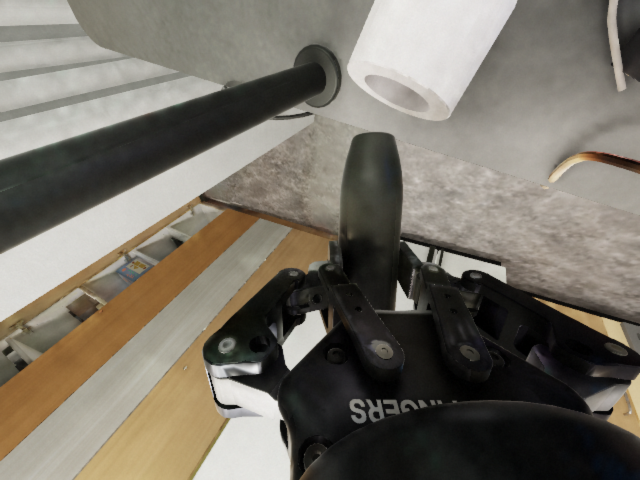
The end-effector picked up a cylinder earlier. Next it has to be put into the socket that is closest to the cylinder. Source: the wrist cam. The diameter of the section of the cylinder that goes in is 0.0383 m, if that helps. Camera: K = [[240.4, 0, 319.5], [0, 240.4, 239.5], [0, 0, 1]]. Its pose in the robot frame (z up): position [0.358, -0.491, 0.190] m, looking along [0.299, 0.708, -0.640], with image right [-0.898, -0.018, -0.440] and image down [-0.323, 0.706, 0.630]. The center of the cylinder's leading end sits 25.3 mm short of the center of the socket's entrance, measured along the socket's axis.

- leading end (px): (373, 136)
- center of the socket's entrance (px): (396, 94)
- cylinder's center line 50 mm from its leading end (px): (369, 219)
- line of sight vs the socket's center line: 76 degrees
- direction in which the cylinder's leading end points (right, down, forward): [0.01, -0.98, -0.17]
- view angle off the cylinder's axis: 77 degrees
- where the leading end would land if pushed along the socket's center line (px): (395, 92)
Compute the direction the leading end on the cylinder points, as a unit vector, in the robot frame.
[0.26, -0.82, -0.51]
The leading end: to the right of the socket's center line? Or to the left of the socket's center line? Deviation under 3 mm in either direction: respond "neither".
neither
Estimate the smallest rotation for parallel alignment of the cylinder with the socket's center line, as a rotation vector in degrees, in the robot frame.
[-2, 14, -23]
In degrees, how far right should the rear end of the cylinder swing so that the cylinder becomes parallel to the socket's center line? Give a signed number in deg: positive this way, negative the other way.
-26
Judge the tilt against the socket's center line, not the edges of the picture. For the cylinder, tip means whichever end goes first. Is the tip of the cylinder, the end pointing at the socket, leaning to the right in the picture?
No
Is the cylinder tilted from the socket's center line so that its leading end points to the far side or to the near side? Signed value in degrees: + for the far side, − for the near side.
+9
